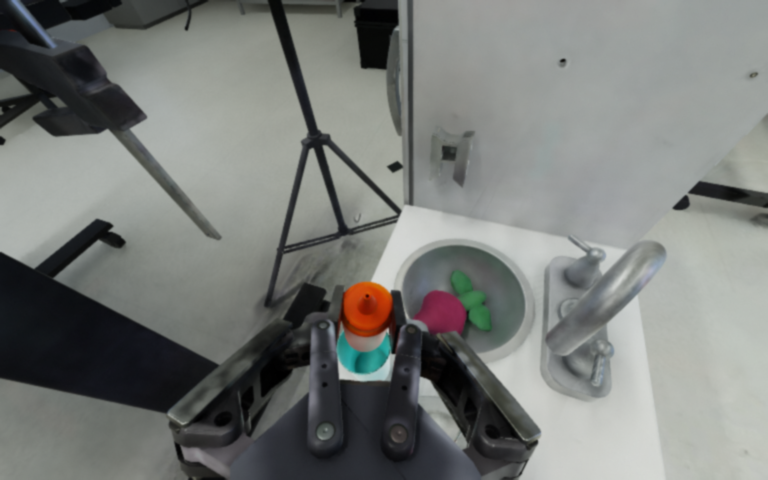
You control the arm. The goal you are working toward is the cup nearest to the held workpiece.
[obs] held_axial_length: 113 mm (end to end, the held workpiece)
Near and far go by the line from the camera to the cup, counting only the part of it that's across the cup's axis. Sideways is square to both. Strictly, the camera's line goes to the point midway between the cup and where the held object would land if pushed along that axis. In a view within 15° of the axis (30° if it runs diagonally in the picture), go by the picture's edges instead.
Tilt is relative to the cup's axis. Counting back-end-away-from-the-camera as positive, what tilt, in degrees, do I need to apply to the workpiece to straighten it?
14 degrees
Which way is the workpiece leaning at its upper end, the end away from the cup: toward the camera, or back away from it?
Toward the camera
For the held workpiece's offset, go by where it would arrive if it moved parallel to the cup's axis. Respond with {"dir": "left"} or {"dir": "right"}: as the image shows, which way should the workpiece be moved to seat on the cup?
{"dir": "left"}
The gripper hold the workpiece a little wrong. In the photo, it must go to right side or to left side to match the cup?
Left side
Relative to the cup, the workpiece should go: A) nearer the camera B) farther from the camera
A
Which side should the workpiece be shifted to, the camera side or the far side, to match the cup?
The camera side, 9.1 mm.
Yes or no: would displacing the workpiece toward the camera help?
Yes
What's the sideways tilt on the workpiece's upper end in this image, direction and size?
Right, 4°
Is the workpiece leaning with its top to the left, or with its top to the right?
Top to the right
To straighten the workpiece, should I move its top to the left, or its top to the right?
Top to the left
